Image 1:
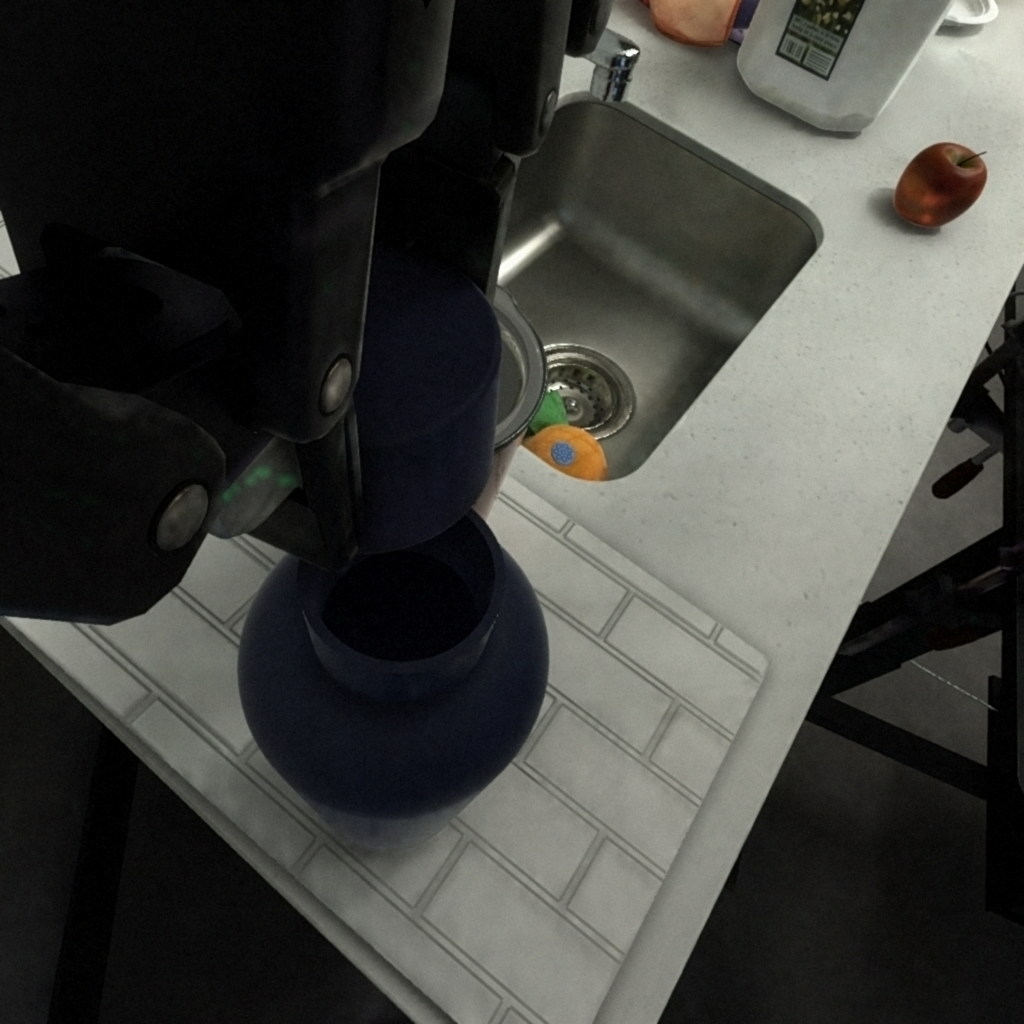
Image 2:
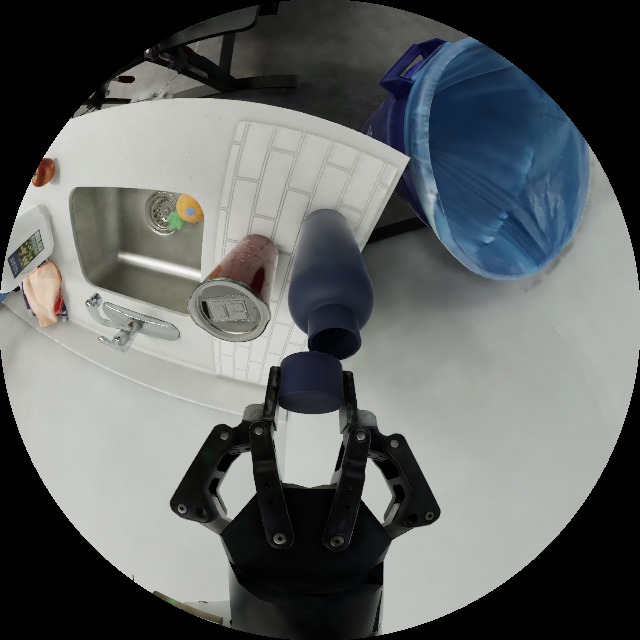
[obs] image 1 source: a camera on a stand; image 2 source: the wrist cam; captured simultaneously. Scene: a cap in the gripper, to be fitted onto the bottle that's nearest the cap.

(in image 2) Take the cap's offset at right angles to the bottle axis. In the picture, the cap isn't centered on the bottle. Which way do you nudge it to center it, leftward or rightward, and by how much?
Rightward, 16.0 mm
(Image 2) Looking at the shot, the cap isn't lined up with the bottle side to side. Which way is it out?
Left
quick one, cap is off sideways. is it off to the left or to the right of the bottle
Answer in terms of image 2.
to the left
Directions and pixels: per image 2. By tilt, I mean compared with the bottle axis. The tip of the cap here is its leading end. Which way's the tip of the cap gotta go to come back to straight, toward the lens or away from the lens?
Away
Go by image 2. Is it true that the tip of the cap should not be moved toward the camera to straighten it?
Yes
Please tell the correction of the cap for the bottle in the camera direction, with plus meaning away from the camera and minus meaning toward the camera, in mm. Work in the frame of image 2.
-11.7 mm
